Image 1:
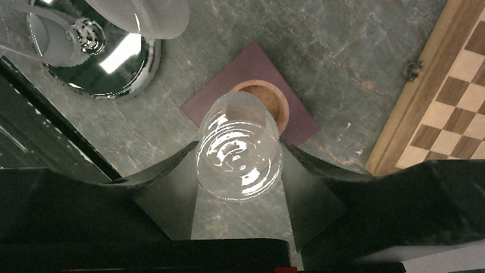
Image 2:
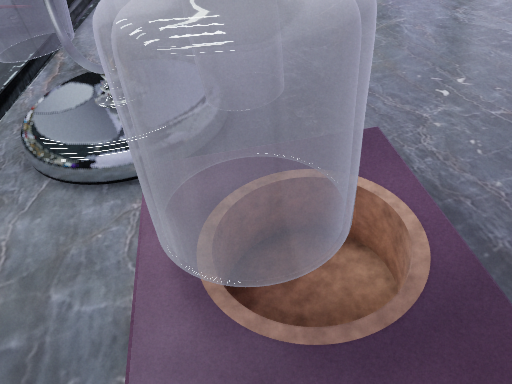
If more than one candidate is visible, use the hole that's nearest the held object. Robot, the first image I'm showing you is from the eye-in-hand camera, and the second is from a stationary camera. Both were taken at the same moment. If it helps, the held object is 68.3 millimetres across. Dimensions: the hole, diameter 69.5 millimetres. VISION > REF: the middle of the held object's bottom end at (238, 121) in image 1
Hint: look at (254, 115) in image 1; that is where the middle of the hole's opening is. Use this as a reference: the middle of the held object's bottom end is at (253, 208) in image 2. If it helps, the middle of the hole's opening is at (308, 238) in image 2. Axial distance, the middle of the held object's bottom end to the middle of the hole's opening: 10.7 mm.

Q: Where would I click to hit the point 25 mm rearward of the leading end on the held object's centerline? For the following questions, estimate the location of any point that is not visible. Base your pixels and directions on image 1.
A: (238, 127)
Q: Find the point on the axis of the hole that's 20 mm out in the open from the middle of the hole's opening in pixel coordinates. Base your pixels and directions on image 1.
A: (256, 119)
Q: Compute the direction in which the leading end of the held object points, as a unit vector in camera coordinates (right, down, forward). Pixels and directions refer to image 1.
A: [-0.02, -0.31, 0.95]
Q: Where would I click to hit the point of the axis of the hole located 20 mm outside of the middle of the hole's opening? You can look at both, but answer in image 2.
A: (308, 196)
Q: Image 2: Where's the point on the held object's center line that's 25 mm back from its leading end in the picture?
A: (248, 149)
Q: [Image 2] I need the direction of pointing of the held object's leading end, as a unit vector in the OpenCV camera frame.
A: [0.07, 0.77, 0.64]
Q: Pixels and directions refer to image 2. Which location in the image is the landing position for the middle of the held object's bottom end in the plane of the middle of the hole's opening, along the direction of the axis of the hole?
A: (256, 230)
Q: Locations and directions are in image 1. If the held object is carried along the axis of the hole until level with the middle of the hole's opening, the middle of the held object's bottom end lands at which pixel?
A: (238, 119)
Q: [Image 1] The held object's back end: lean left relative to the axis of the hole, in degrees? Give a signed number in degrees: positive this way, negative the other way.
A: -1
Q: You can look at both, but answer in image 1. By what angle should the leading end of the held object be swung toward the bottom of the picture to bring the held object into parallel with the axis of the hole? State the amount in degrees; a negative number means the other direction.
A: -1
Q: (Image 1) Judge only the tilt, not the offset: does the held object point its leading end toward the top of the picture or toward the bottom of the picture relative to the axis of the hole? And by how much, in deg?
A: 1° down
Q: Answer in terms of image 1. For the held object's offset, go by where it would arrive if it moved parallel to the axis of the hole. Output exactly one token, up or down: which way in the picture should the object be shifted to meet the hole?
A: up
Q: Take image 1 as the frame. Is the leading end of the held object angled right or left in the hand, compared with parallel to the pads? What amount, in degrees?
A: 0°
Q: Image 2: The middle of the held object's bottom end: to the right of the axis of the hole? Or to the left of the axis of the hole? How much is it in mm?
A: 18.7 mm left
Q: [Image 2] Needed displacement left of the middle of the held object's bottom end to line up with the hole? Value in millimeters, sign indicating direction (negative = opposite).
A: -18.7
